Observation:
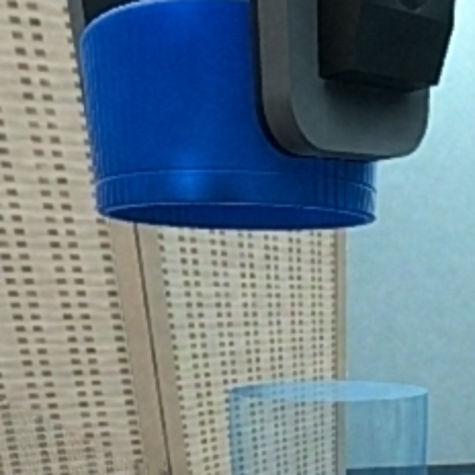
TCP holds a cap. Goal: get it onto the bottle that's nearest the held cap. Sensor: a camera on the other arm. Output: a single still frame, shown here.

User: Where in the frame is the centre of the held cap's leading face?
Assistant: (239, 219)
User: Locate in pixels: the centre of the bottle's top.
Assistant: (328, 388)
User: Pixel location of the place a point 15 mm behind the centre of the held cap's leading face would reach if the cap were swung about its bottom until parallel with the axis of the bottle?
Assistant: (233, 96)
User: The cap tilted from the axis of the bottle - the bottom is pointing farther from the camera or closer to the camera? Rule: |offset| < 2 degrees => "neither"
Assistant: neither
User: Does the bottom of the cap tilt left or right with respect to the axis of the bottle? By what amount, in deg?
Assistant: 1 degree left
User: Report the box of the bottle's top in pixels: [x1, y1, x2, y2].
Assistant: [229, 379, 429, 401]
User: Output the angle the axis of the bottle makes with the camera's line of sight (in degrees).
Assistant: 84
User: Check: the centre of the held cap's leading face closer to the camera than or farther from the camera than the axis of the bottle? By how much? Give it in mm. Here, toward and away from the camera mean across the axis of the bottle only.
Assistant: Can't tell exactly from this view: probably between 9.0 mm closer and 3.0 mm farther. I'd look again from closer, or from another side.
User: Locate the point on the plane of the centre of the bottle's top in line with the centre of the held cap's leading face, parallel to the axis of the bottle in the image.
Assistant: (248, 391)
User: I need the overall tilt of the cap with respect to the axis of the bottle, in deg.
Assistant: 1
